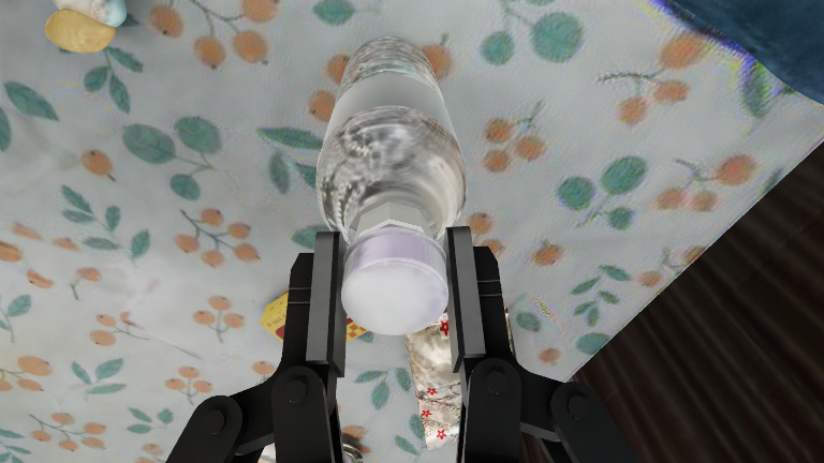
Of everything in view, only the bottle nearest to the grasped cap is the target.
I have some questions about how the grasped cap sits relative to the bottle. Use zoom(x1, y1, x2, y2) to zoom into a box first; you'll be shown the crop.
zoom(330, 190, 480, 340)
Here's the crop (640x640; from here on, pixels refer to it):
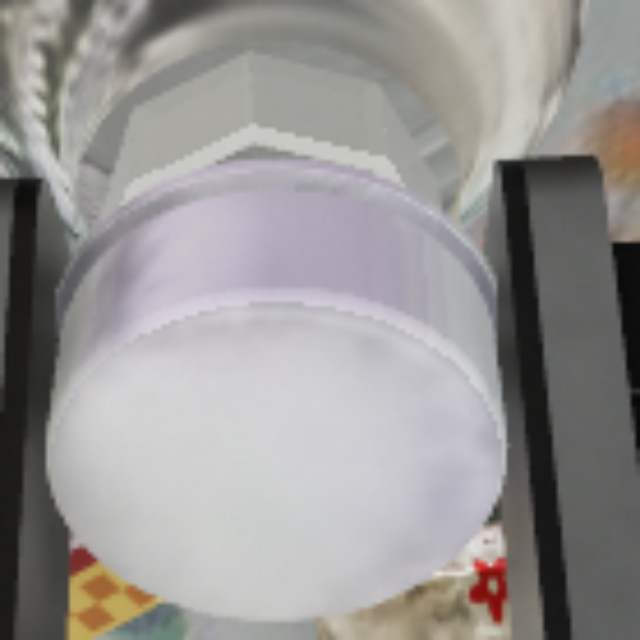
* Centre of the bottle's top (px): (271,277)
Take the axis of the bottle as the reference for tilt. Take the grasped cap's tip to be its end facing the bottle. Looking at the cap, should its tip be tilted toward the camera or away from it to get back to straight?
away
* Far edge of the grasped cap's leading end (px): (283,493)
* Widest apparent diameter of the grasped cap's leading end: 451 px
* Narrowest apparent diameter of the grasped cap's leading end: 336 px
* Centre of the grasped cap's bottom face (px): (278,335)
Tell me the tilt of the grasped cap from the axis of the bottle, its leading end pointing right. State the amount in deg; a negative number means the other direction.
+1
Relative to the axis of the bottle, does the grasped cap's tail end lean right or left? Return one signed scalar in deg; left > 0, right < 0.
+1
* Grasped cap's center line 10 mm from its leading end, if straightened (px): (281,426)
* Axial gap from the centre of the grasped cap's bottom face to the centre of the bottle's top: 7.1 mm
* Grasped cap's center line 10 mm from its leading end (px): (278,435)
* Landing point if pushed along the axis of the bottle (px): (276,277)
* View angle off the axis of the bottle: 35°
